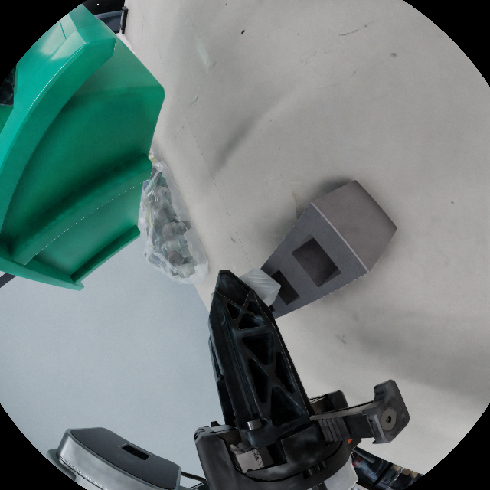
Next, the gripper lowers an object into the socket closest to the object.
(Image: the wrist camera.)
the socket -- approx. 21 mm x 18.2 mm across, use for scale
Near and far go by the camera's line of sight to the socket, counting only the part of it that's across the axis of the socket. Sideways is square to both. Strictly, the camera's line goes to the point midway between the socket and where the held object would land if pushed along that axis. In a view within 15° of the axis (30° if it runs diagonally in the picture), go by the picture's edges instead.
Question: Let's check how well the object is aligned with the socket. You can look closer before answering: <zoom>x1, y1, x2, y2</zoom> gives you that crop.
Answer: <zoom>230, 230, 330, 330</zoom>
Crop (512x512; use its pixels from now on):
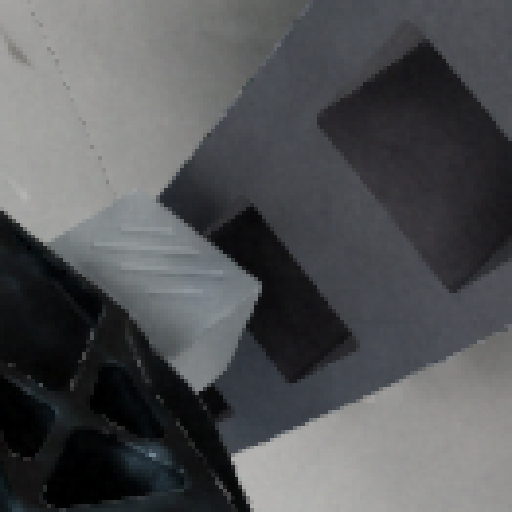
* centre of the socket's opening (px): (268, 295)
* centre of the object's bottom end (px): (184, 279)
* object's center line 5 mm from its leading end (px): (157, 299)
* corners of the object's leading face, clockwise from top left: (139, 183), (266, 283), (227, 371), (114, 275)
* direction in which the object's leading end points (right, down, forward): [0.70, -0.34, 0.62]
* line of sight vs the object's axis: 52 degrees
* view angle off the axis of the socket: 60 degrees
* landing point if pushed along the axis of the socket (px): (209, 262)
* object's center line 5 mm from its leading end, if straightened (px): (153, 301)
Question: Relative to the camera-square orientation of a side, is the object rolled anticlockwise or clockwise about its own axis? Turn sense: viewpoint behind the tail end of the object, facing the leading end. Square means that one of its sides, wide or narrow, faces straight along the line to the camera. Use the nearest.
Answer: anticlockwise
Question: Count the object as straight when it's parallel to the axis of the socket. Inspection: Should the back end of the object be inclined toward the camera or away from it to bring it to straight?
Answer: The back end should be inclined 11° away from the camera.
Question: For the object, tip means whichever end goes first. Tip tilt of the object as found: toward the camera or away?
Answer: As found, the tip is tilted 11° away from the camera.
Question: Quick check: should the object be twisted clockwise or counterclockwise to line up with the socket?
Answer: clockwise
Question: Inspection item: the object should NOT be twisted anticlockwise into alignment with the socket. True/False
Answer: True
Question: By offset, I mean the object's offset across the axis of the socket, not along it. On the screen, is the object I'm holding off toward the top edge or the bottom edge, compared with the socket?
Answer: top
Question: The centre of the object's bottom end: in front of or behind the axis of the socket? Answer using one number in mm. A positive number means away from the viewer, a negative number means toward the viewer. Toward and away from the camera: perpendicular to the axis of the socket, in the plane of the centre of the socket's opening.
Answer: 6.8
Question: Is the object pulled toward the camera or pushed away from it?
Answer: pushed
